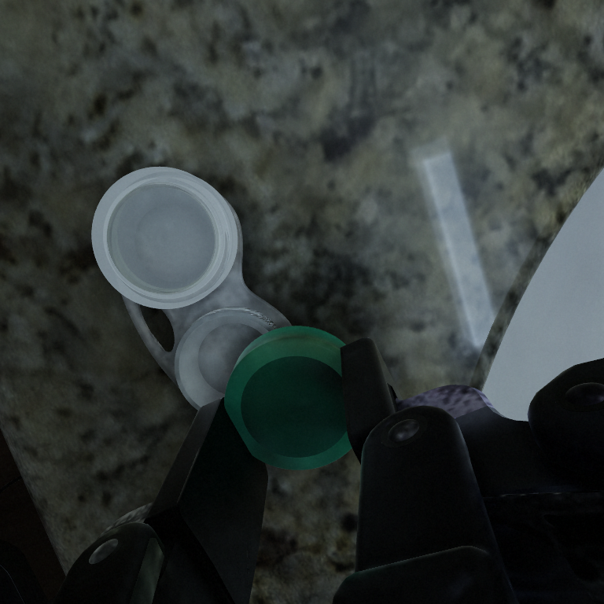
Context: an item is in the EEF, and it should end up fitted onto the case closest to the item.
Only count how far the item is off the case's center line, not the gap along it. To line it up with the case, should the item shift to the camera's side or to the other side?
the camera's side
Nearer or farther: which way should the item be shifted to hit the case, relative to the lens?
Nearer
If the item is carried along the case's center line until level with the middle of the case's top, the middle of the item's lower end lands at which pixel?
[298, 385]
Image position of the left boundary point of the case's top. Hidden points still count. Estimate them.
[174, 354]
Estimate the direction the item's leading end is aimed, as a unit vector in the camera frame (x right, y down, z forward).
[0.03, -0.26, 0.97]
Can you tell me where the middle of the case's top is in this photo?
[231, 367]
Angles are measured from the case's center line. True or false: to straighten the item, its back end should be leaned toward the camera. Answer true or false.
true
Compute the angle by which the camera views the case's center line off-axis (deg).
19
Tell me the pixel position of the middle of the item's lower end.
[298, 389]
